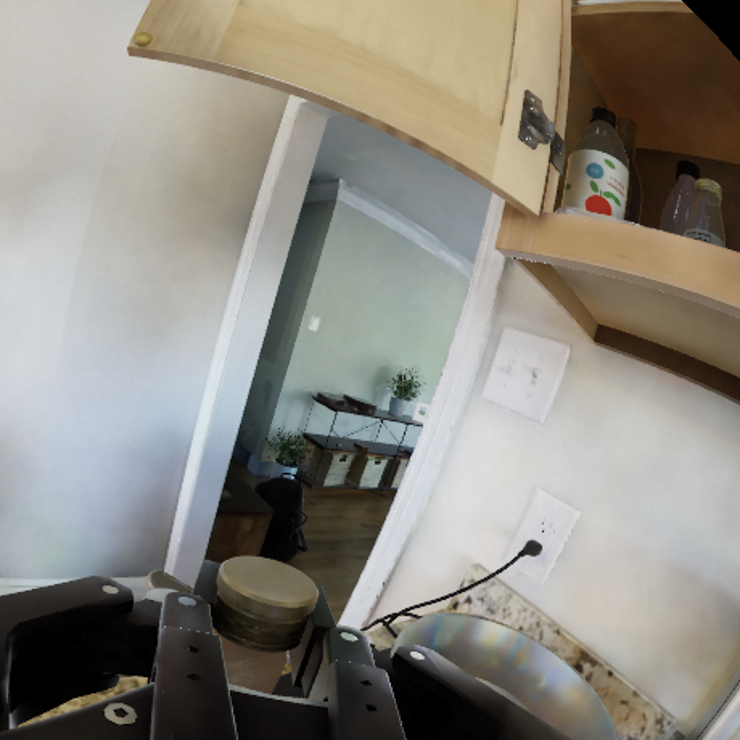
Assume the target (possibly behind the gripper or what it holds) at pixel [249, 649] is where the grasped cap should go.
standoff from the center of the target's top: 8.0 mm
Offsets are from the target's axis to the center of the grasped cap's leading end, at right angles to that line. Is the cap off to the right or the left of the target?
It's off to the left.
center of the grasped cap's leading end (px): [256, 623]
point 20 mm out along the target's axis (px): [267, 602]
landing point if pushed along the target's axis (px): [249, 641]
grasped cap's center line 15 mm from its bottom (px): [268, 582]
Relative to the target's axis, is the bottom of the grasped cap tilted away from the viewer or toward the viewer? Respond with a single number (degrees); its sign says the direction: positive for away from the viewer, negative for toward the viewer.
-9.0
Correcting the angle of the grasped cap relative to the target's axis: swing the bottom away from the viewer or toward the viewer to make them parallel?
away
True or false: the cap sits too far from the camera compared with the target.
True
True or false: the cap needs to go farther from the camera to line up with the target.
False
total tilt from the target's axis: 9.4 degrees
